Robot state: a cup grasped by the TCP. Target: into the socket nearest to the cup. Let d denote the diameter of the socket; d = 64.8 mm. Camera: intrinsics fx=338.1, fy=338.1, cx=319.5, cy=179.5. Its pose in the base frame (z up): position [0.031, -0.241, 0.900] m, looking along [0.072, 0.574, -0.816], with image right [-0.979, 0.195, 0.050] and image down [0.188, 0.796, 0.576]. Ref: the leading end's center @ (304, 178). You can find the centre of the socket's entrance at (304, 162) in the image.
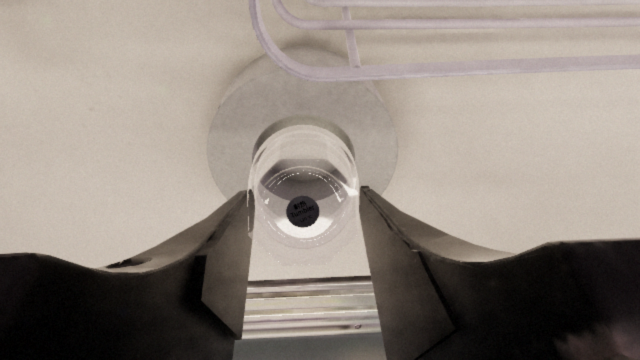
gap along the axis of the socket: 13.3 mm
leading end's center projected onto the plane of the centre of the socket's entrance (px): (303, 166)
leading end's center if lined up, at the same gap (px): (304, 174)

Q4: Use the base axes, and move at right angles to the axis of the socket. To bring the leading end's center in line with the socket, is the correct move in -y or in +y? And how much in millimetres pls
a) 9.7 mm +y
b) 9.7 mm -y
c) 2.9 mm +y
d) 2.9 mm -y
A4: d

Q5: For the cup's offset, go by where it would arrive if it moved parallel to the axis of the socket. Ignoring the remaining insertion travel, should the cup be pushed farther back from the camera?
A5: No.

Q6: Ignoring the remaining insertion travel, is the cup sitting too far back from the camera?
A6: Yes.

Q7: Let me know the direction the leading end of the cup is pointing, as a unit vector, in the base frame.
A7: [0.08, 0.39, -0.92]

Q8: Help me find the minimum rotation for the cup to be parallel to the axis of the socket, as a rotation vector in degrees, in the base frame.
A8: [-23, 4, 0]

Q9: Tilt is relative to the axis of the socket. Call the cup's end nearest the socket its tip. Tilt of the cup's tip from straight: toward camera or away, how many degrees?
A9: Away, 23°

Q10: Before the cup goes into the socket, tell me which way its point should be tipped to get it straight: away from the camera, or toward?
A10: Toward
